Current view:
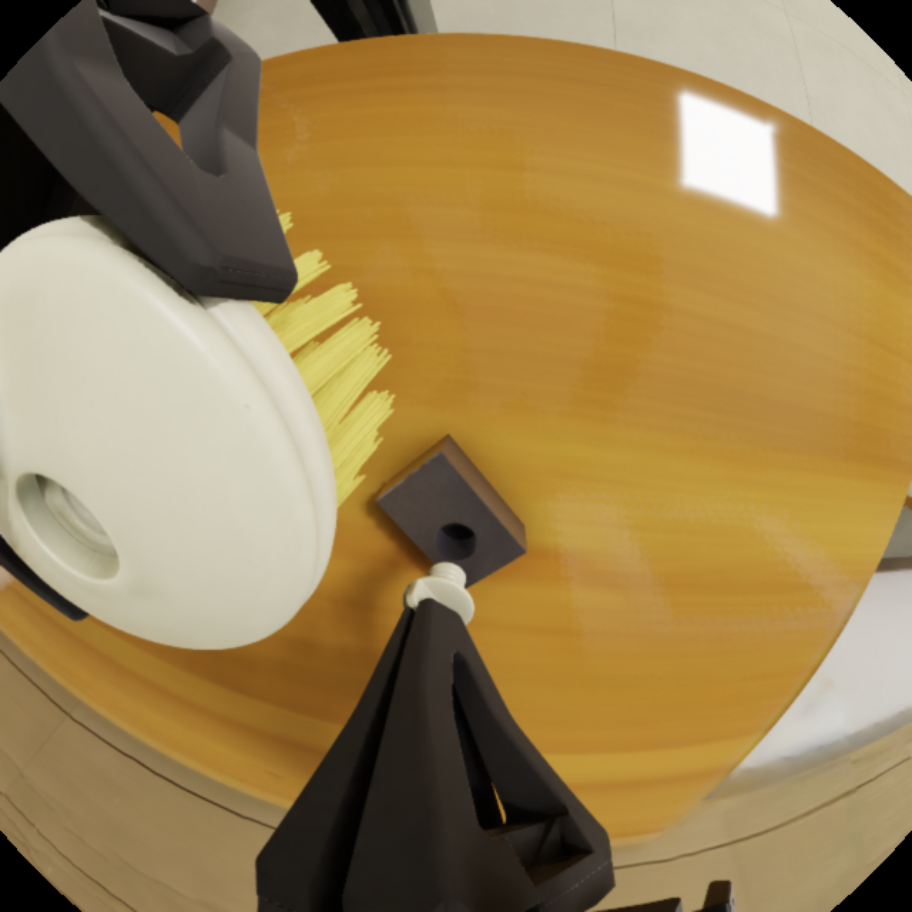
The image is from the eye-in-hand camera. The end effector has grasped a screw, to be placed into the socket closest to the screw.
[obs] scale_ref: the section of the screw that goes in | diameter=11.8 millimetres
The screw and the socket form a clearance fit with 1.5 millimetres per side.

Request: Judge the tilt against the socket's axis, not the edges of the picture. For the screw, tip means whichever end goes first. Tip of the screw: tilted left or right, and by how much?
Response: Right by 3.5°

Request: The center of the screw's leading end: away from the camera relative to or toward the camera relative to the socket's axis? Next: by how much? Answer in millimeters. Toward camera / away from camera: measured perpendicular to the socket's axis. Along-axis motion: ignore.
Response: away, 2 mm

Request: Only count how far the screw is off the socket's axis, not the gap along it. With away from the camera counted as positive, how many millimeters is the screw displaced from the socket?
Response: 2 mm
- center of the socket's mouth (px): (455, 542)
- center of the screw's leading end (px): (448, 575)
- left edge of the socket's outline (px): (434, 537)
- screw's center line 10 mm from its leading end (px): (441, 594)
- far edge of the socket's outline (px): (451, 559)
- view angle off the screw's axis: 37.2°
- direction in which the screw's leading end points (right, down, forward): [0.16, -0.32, 0.93]
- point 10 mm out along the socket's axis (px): (452, 558)
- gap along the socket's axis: 17 mm
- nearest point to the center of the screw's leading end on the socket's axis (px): (449, 570)
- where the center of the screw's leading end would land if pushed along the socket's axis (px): (454, 546)
